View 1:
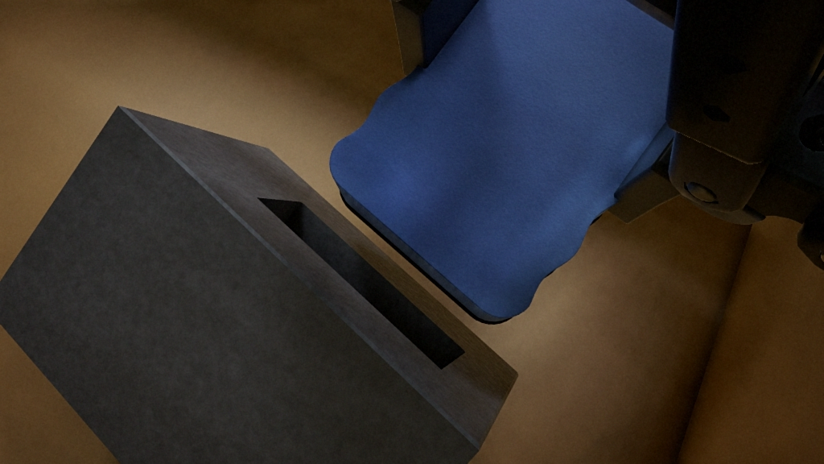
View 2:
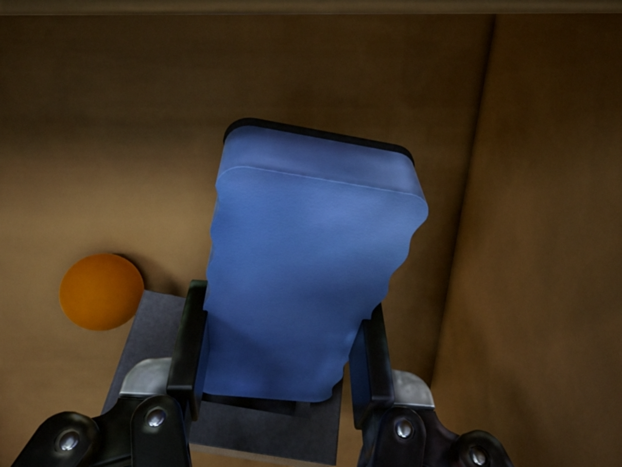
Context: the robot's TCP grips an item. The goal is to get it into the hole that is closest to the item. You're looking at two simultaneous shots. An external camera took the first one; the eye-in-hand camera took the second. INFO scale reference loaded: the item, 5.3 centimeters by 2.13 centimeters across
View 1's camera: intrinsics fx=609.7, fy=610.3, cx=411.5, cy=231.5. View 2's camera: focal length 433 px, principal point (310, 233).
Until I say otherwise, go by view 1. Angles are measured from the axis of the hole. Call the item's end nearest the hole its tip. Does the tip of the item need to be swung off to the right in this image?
Yes.

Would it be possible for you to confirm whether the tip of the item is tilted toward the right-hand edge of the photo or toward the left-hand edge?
It is tilted toward the left-hand edge.

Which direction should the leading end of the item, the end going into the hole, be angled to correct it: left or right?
right

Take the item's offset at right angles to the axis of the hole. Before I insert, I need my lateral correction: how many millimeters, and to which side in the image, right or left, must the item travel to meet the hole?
4.7 mm, left

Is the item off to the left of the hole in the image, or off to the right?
It's off to the right.

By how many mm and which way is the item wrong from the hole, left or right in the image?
4.7 mm right

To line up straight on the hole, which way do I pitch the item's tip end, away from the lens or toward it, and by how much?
Away from the lens, 17°

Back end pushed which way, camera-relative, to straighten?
Toward the camera.

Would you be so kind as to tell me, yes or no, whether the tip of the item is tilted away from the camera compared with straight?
No
